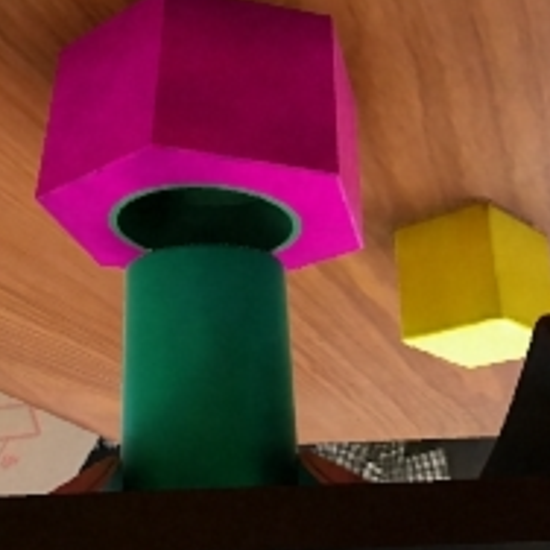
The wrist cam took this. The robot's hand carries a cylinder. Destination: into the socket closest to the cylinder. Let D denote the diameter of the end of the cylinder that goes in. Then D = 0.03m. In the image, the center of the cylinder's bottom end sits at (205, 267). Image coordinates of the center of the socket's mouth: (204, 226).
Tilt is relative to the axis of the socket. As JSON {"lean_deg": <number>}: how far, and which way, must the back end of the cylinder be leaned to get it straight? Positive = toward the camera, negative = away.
{"lean_deg": 4.4}
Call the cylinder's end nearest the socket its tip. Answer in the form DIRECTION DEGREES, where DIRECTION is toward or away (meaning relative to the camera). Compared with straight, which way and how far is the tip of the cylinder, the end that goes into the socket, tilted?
toward 4.4
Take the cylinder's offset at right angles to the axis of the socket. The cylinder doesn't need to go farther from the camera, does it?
No, it doesn't.
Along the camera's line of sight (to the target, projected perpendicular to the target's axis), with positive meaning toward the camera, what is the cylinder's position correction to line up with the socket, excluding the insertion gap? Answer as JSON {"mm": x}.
{"mm": 9}
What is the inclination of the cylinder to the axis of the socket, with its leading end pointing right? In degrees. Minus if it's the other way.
-3.7
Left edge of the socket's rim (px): (116, 221)
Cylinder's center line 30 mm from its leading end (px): (208, 443)
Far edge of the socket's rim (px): (203, 259)
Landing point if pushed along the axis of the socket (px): (206, 245)
